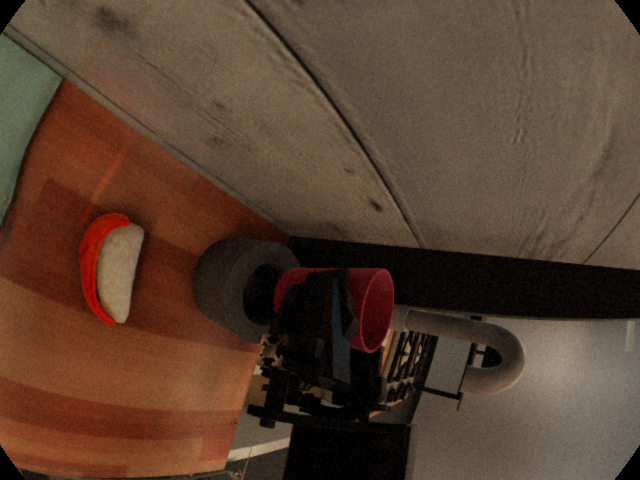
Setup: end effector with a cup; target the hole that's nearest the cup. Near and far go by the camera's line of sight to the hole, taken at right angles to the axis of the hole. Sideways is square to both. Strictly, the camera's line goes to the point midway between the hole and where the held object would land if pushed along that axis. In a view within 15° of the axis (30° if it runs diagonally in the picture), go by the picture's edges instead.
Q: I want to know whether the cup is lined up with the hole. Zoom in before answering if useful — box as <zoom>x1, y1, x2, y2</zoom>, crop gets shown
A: <zoom>180, 180, 390, 390</zoom>
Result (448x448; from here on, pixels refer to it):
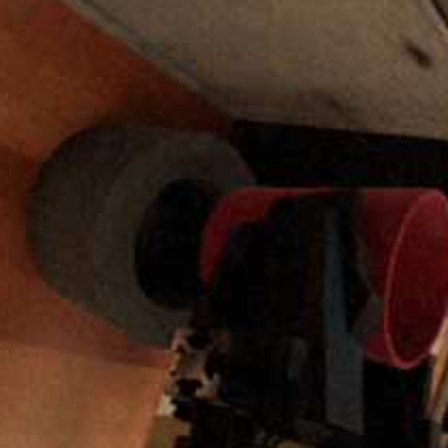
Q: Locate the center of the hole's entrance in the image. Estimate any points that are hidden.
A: (189, 244)
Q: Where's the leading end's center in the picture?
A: (240, 247)
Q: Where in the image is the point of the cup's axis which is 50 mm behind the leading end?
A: (407, 277)
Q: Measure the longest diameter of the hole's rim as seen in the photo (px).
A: 138 px
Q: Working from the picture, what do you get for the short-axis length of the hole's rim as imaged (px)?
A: 100 px
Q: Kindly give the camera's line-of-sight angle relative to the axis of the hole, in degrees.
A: 44 degrees
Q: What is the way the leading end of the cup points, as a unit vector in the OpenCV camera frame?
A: [-0.82, -0.02, 0.58]
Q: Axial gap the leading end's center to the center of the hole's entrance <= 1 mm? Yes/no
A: no
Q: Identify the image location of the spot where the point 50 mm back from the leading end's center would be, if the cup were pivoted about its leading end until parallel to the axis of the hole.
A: (403, 291)
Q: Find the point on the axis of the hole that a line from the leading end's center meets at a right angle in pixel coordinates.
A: (234, 259)
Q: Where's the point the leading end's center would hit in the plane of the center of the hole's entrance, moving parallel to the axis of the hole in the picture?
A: (196, 233)
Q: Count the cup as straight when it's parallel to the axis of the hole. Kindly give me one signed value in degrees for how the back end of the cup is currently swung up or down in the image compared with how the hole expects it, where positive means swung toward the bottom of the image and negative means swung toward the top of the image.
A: -4°
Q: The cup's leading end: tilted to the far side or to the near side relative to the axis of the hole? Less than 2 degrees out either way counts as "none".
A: none
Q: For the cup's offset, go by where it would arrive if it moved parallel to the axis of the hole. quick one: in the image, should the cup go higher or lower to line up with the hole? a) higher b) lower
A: b
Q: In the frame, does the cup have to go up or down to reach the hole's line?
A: It has to go down in the frame.
